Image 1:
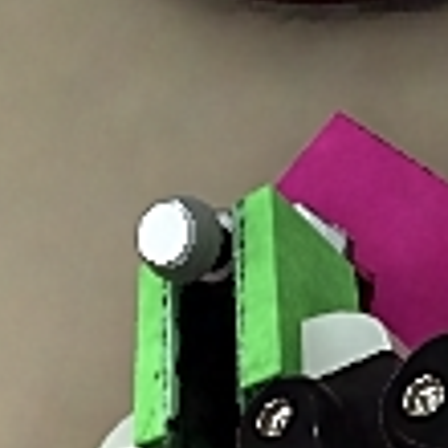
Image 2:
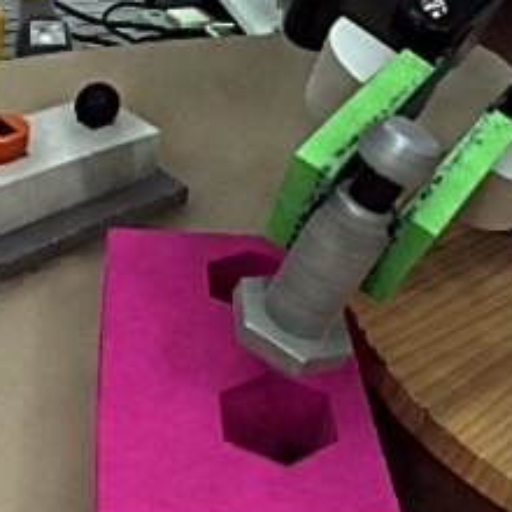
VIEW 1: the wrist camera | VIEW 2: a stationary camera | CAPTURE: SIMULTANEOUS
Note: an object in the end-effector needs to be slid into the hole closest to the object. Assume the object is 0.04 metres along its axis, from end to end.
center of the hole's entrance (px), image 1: [317, 301]
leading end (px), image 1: [304, 271]
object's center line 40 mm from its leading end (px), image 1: [164, 234]
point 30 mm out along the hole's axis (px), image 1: [265, 243]
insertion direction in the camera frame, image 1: [0.28, 0.47, 0.84]
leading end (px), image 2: [283, 335]
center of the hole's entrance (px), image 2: [277, 416]
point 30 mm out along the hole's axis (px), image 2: [308, 274]
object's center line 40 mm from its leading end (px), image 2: [412, 133]
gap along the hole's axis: 16.4 mm
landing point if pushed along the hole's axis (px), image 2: [269, 408]
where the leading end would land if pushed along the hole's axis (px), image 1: [330, 301]

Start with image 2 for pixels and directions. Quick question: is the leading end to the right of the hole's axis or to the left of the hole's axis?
left

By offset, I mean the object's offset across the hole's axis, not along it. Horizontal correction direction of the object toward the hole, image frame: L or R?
R

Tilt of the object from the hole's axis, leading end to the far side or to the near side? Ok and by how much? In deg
near side, 2.3 degrees

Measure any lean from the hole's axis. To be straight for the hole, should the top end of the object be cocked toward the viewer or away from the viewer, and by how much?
Toward the viewer, 2.3°

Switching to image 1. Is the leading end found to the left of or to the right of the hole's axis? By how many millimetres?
right, 2.3 mm

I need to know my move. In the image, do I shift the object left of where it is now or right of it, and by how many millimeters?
Left of it, 2.3 mm
